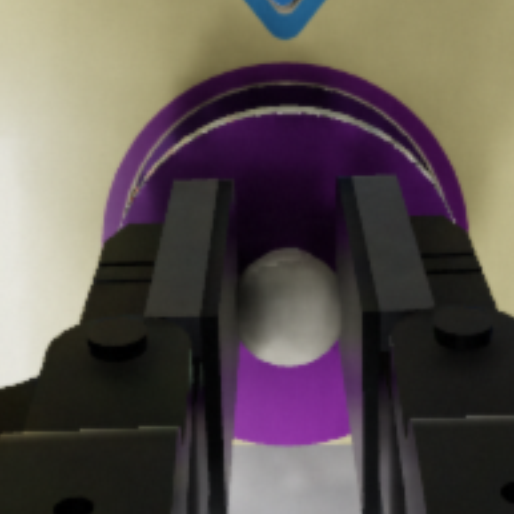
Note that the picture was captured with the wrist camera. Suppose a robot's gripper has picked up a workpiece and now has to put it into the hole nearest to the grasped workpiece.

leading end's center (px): x=288, y=274
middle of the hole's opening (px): x=286, y=244
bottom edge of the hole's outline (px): x=286, y=401
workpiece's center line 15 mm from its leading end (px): x=288, y=322
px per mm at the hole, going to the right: 7.5
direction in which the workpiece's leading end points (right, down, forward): [-0.02, -0.22, 0.98]
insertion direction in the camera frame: [-0.02, -0.12, 0.99]
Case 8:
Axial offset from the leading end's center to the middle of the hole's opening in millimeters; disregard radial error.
Unclear when looking along the axis: about 0 to 19 mm. A look from the side would help.
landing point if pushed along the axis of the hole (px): x=288, y=242
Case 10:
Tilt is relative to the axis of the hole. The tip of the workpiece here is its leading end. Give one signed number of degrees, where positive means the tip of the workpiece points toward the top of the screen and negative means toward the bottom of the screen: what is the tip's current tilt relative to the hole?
5
